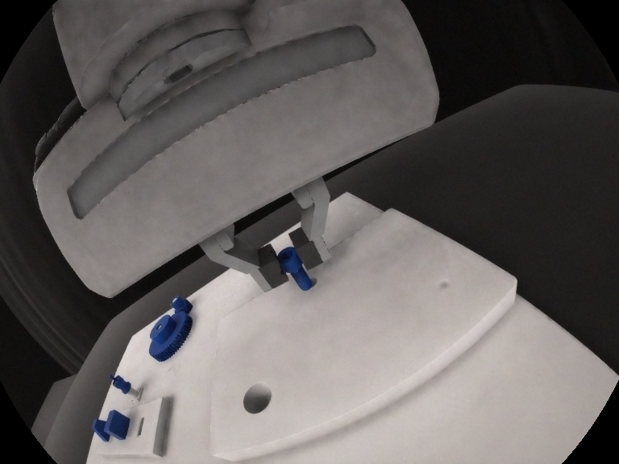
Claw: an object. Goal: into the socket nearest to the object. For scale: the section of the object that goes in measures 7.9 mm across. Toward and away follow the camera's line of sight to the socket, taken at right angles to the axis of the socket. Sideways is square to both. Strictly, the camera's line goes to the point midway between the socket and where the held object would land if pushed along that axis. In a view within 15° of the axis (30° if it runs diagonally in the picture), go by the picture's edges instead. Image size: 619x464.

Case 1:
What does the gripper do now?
Tilt the object's upper end 4.0° left and 13.3° away from the camera, pivoting on its lower end. Shift the object 2.9 mm right and 1.2 mm away from the camera. Then push it straight in.
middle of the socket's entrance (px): (310, 283)
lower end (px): (306, 285)
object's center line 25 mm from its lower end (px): (289, 258)
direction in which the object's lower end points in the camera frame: [0.35, 0.72, 0.59]
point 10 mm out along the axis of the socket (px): (301, 272)
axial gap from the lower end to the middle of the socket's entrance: 1.4 mm
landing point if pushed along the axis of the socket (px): (307, 286)
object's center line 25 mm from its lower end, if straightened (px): (283, 255)
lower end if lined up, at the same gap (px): (309, 281)
